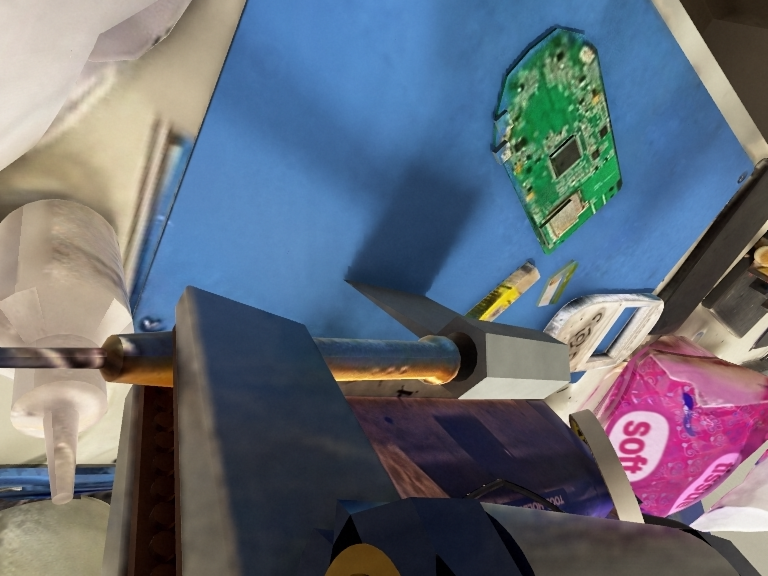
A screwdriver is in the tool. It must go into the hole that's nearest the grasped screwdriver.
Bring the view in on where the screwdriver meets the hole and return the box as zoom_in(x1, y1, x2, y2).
zoom_in(290, 280, 530, 520)
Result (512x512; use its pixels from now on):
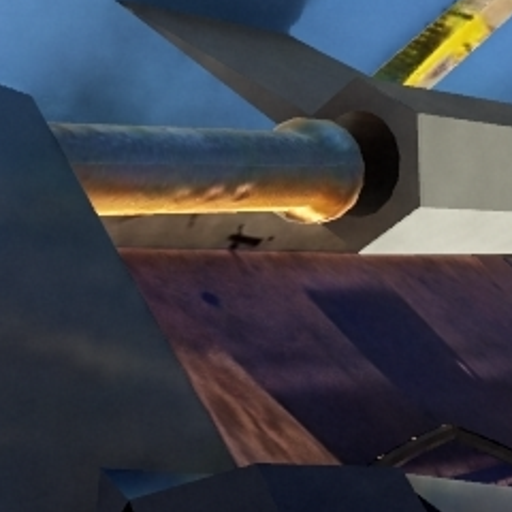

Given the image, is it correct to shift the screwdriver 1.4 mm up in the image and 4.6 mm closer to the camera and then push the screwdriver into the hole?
Not yet. Tilt the screwdriver's rear end 14° farther from the camera, pivoting on its leading end. Then make that move, and push it straight in.
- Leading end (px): (321, 170)
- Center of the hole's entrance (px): (356, 163)
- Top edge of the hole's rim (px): (359, 109)
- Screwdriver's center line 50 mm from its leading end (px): (103, 169)
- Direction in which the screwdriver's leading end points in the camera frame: [0.57, 0.13, 0.81]
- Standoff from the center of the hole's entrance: 2.3 mm
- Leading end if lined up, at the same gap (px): (346, 162)
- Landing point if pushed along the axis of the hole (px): (332, 171)
